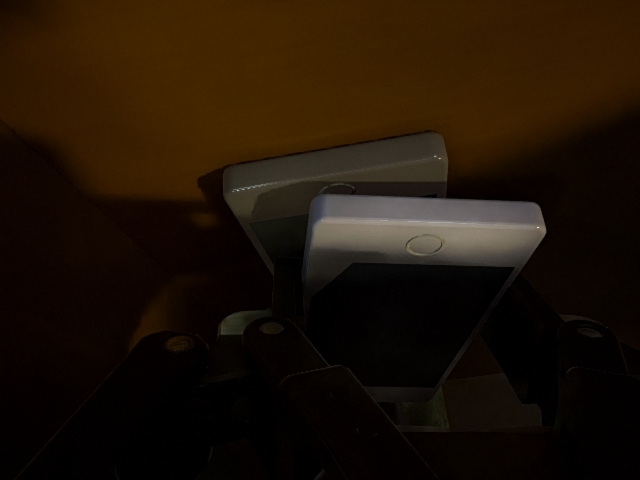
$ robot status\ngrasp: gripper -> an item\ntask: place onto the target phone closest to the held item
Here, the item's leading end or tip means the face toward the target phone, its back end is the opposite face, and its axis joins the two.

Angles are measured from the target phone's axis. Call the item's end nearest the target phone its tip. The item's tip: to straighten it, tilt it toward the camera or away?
Toward, by 10°.

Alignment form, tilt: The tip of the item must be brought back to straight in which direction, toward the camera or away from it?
The tip must be brought back 10° toward the camera.

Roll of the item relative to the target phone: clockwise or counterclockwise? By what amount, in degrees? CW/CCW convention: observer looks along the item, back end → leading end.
clockwise, 15 degrees

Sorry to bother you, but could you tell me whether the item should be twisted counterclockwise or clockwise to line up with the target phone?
Counterclockwise

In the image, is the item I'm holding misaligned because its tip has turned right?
Yes

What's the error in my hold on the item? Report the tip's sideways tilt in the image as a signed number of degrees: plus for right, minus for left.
3°

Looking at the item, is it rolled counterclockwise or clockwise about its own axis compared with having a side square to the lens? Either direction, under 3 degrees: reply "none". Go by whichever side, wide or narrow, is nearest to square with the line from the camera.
clockwise

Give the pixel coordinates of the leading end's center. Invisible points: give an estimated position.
(385, 312)

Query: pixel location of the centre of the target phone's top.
(357, 266)

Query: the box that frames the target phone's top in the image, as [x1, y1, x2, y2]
[217, 156, 451, 327]

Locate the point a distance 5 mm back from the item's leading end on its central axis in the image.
(386, 328)

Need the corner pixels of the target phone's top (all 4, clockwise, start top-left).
(217, 195), (451, 156), (440, 308), (304, 327)

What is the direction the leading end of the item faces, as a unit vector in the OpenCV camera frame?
[-0.01, -0.82, 0.57]

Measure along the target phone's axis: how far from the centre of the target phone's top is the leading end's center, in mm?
15.5 mm

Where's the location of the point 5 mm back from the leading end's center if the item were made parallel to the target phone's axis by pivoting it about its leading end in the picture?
(387, 329)

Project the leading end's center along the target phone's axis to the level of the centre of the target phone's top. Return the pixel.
(377, 264)
